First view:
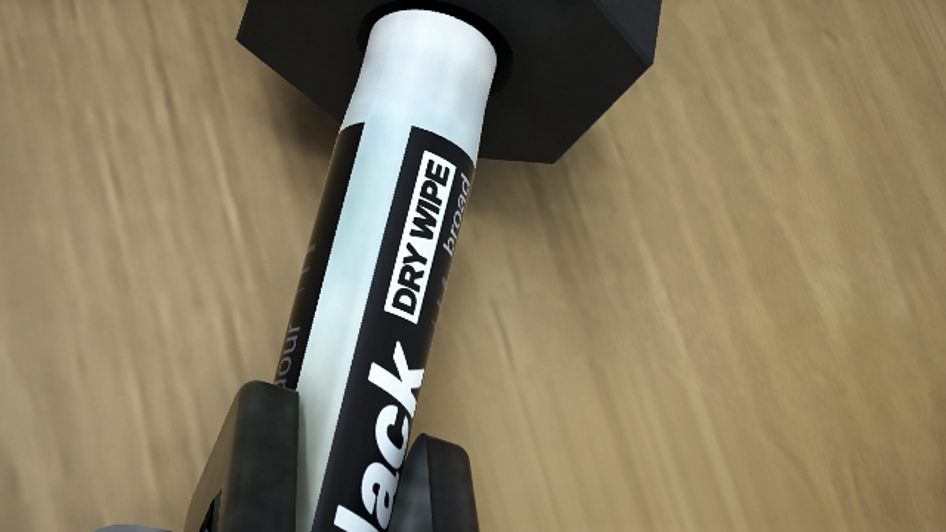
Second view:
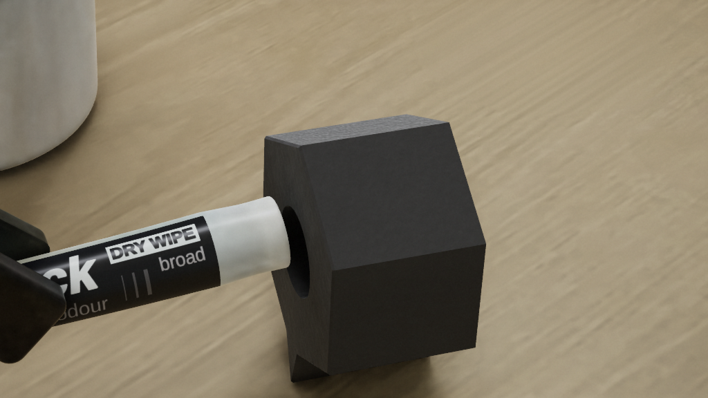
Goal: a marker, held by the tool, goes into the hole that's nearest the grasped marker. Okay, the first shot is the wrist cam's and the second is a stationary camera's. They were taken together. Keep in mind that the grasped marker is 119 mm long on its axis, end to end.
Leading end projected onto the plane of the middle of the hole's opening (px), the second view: (293, 229)
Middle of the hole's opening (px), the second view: (295, 253)
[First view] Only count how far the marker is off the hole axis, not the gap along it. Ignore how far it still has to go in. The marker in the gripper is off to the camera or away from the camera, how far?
To the camera, 6 mm.
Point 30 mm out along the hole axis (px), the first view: (391, 225)
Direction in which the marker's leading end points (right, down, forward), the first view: [0.20, -0.91, 0.37]
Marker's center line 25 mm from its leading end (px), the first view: (395, 201)
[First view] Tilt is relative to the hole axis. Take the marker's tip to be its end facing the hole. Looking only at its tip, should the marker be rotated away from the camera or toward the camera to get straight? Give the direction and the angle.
Away from the camera, 5°
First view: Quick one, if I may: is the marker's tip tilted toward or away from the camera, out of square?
Toward
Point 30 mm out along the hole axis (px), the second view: (177, 273)
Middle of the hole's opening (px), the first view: (435, 53)
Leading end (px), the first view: (434, 47)
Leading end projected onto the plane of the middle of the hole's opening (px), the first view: (439, 27)
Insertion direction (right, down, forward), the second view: [0.95, -0.16, 0.28]
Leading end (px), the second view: (279, 232)
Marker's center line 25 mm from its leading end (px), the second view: (181, 256)
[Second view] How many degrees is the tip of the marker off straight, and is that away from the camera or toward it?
2°, toward the camera
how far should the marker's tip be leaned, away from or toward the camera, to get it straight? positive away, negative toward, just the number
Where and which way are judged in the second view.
+2°
